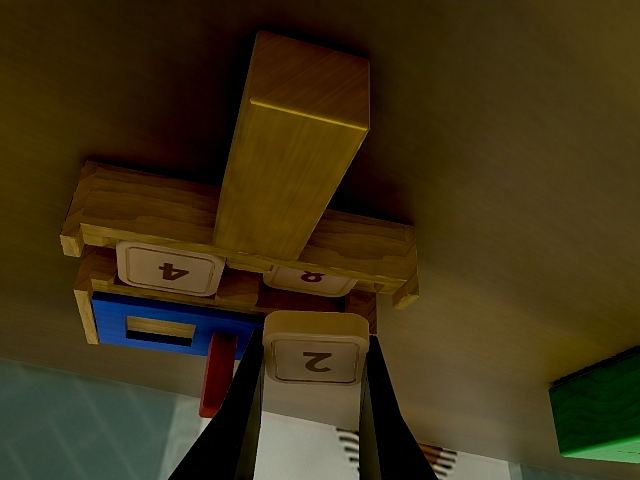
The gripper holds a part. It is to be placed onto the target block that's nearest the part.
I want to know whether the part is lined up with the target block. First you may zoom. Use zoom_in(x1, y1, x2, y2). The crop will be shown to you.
zoom_in(200, 200, 430, 430)
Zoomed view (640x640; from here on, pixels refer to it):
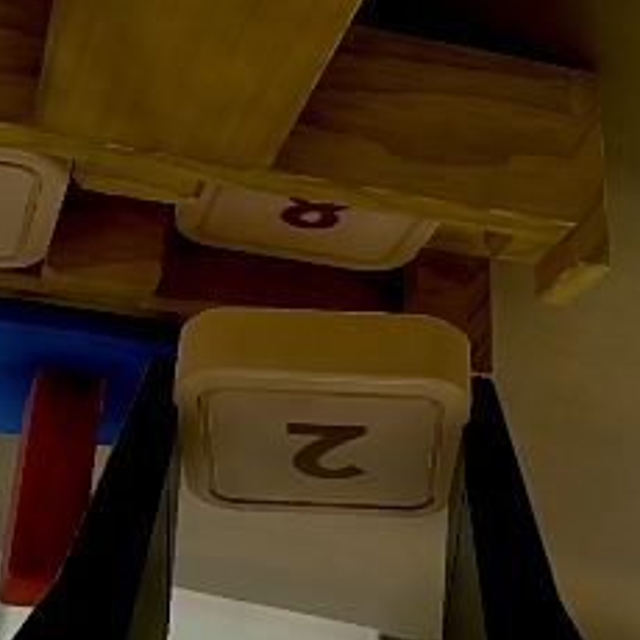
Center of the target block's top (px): (317, 208)
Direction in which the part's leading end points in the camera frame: [0.04, -0.75, 0.66]
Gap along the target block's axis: 19.8 mm
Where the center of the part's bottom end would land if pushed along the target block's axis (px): (332, 210)
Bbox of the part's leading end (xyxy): [176, 301, 474, 458]
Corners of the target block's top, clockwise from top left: (218, 124), (488, 172), (399, 279), (164, 241)
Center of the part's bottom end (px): (324, 385)
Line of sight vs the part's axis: 59°
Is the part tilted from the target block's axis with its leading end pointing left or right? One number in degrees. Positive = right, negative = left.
0
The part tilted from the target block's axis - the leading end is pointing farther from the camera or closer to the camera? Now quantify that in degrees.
11° farther
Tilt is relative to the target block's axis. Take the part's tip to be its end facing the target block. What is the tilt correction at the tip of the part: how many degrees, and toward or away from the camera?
11° toward the camera
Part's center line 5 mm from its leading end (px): (322, 429)
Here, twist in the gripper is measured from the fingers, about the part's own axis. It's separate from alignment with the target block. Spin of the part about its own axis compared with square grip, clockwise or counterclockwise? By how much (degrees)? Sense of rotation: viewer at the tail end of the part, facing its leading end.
2° counterclockwise
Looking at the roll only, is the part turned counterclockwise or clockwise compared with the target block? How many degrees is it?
16° counterclockwise
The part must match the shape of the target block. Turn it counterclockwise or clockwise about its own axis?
Clockwise
